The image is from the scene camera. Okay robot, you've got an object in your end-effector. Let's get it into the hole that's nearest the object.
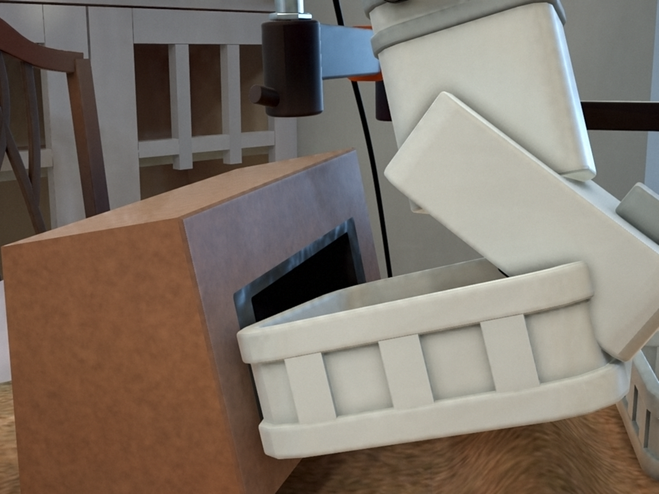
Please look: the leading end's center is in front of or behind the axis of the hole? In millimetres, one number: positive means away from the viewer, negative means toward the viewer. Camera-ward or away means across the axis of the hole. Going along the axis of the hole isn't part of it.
-27
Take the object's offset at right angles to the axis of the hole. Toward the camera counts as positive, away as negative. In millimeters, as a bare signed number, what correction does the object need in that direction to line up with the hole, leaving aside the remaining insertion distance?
-27
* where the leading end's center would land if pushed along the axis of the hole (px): (282,365)
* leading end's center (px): (298,363)
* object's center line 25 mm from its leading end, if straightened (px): (396,353)
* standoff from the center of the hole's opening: 4 mm
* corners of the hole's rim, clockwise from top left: (250,297), (347,231), (365,320), (276,416)
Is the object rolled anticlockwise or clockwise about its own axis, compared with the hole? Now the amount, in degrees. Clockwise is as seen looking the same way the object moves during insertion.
clockwise, 7°
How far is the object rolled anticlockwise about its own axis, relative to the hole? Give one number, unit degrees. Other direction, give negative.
-7
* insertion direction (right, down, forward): [-0.93, 0.13, 0.34]
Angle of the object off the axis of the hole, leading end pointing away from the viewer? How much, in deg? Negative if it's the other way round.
1
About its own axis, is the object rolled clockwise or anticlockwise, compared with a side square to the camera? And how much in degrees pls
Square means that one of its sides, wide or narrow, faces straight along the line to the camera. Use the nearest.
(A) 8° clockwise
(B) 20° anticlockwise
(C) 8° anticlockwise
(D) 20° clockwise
C
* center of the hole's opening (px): (316,311)
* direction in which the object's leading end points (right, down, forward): [-0.91, 0.21, 0.35]
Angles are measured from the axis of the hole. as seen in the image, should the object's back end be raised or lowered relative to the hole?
it should be lowered.
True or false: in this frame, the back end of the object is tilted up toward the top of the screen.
True
